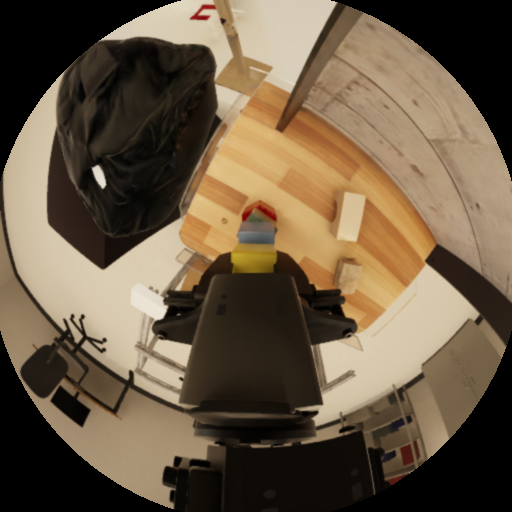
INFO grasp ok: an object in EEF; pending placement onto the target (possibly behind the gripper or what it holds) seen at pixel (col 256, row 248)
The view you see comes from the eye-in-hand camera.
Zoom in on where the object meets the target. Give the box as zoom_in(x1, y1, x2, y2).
zoom_in(200, 210, 300, 310)
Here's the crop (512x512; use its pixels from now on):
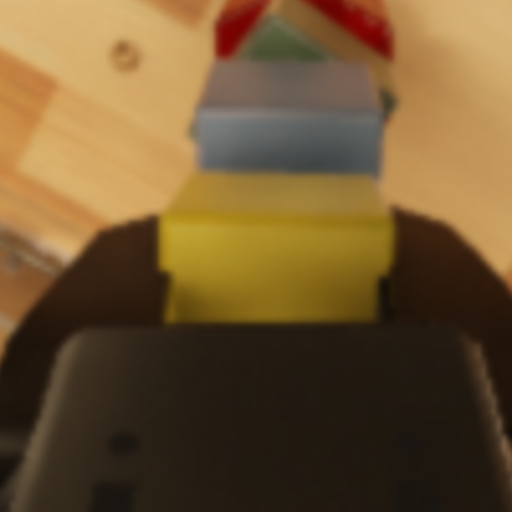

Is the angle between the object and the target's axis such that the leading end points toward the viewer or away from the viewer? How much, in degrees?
away, 12°

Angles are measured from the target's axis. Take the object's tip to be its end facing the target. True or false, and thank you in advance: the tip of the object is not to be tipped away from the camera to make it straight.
True

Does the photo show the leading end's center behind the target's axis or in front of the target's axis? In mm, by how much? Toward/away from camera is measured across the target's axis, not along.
behind, 8 mm

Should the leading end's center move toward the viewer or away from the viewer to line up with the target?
toward

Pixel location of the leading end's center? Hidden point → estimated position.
(279, 266)

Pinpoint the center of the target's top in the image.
(287, 197)

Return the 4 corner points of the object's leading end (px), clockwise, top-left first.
(185, 169), (378, 174), (370, 357), (187, 352)

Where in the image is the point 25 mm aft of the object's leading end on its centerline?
(272, 320)

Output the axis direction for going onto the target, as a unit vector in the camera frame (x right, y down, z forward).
[0.07, -0.44, 0.90]

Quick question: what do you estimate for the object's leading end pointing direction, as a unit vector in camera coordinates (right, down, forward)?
[0.03, -0.24, 0.97]

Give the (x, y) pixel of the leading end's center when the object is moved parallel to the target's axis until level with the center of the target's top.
(283, 244)
